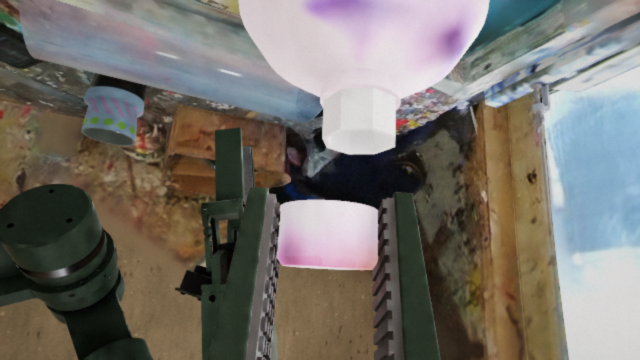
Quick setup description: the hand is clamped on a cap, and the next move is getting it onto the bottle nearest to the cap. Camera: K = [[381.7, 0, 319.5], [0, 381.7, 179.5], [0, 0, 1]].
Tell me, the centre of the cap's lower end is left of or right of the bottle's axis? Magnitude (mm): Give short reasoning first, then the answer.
Leading end at [329, 209], bottle at [359, 142]
Gap along the axis ≈ 20.7 mm
Pushed straight on, it lands at [332, 141]
Its miss has a component of 26.9 px left
Scale that way ≈ 3.38 px/mm
Offset = 26.9 / 3.38 = 8.0 mm
So: Left, 8.0 mm
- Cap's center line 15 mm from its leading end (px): [326, 264]
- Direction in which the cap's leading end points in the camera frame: [0.05, -0.96, 0.26]
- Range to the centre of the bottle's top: 11.4 cm
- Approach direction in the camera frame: [0.05, -0.96, 0.27]
